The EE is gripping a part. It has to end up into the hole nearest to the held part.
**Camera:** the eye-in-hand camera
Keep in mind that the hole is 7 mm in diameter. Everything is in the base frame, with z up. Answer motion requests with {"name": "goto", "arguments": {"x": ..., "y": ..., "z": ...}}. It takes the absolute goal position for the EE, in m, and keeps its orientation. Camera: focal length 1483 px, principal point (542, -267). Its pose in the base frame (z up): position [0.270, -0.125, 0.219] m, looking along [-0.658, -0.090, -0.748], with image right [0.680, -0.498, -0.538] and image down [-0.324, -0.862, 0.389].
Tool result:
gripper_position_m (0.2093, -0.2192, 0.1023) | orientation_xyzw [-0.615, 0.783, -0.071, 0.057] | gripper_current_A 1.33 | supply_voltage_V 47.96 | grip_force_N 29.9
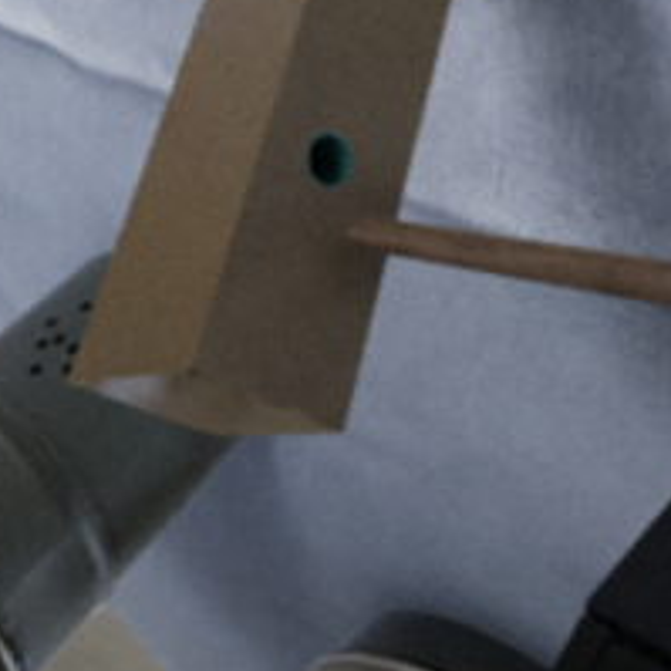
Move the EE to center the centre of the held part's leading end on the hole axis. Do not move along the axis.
{"name": "goto", "arguments": {"x": 0.2093, "y": -0.2102, "z": 0.0972}}

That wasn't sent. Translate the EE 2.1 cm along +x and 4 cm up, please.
{"name": "goto", "arguments": {"x": 0.2303, "y": -0.2192, "z": 0.1423}}
